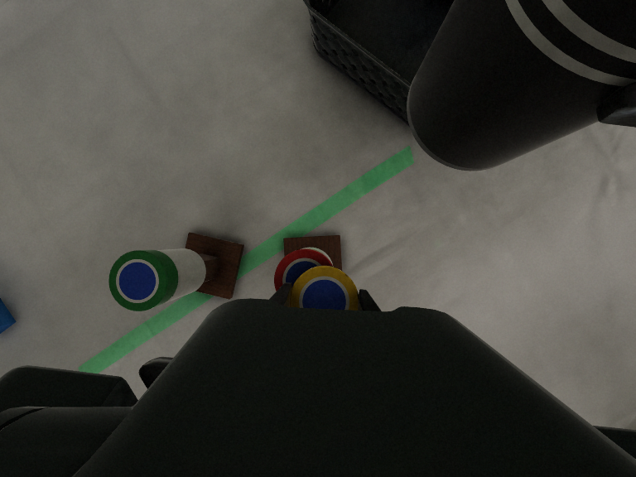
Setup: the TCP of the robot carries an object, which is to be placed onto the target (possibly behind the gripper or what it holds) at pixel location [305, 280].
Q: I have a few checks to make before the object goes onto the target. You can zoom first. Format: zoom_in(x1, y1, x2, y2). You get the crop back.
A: zoom_in(200, 200, 380, 380)
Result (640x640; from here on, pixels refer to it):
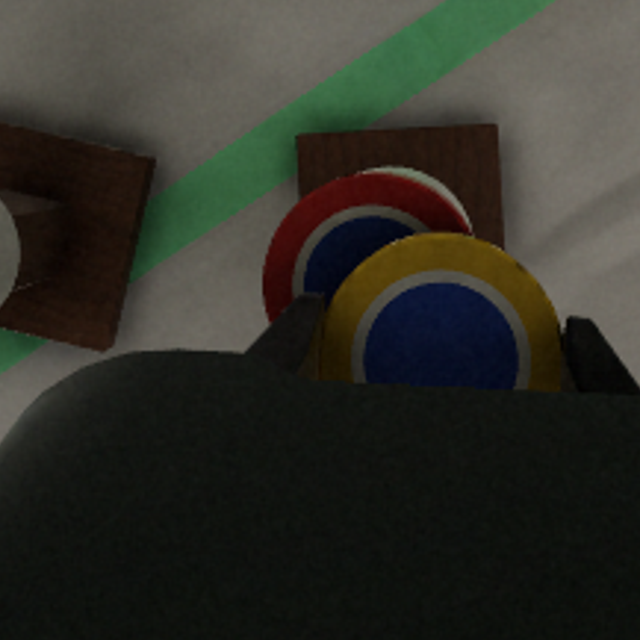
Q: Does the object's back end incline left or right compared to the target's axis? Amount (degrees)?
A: Right, 1°
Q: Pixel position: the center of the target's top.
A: (372, 285)
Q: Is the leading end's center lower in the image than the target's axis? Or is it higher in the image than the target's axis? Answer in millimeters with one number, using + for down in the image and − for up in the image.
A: +10.2
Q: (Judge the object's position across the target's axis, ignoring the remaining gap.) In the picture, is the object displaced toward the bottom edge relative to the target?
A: Yes
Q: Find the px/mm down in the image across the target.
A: 5.5
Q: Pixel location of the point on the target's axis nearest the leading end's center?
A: (370, 289)
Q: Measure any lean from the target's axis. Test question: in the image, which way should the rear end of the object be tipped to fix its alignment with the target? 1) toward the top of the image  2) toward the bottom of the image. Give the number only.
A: 2
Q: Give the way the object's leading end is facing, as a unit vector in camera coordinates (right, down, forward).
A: [0.02, 0.07, 1.00]
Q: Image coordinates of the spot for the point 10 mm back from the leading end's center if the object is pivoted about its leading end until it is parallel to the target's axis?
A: (440, 361)
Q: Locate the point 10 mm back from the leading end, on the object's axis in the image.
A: (440, 357)
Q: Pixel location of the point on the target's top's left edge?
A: (260, 284)
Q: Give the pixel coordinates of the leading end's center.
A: (440, 347)
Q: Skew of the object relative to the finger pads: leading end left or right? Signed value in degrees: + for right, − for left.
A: 0
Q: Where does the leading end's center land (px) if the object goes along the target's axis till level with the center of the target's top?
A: (440, 342)
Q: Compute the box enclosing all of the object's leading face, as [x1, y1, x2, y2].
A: [326, 232, 555, 463]
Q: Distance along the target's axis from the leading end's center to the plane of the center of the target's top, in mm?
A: Hard to tell when looking along the axis: about 0 to 17 mm. A side view would settle it.
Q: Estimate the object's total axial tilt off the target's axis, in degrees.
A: 4°
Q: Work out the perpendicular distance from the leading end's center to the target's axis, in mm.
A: 16.0 mm
